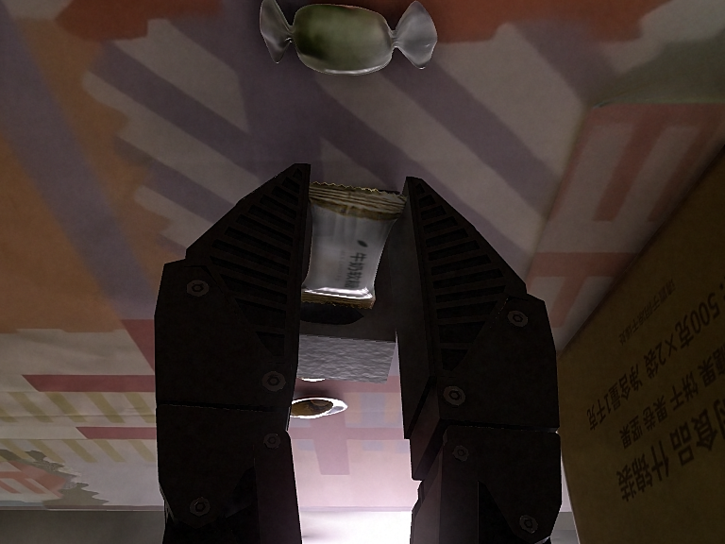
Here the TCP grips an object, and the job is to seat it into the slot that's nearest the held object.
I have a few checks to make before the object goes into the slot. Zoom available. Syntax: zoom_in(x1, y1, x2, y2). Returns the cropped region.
zoom_in(180, 120, 420, 360)
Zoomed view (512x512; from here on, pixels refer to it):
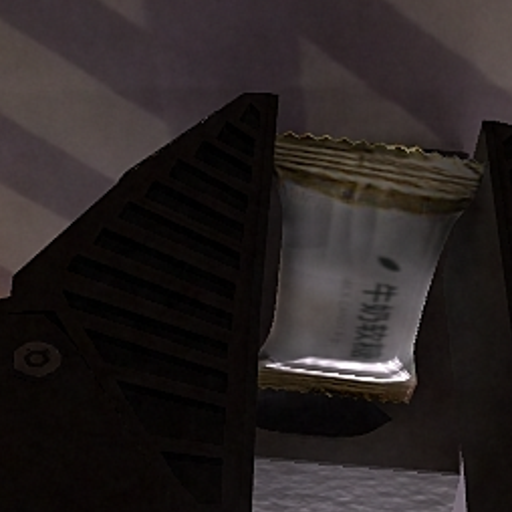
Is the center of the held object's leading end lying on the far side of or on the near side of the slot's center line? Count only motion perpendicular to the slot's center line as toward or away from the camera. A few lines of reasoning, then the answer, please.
Leading end at [329, 394], slot at [310, 410]
Gap along the axis ≈ 2.1 mm
Pushed straight in, it lands at [328, 401]
Its miss has a component of 10.1 px to the far side
Scale that way ≈ 5.46 px/mm
Offset = 10.1 / 5.46 = 1.8 mm
Answer: far side
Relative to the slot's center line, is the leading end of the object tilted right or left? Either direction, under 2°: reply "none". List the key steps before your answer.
Leading end at [329, 394]
50 mm back along its center line: [370, 185]
If it were straight, that would be at [343, 188]
The difference has a component of 27.2 px right
At about 7.91 px/mm, that's 27.2 / 7.91 = 3.4 mm
Its tail end leans asin(3.4 / 50) = 4° that way, so its leading end points left
Answer: left
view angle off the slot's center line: 31°
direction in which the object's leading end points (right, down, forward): [-0.14, 0.57, 0.81]
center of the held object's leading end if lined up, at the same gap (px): [310, 404]
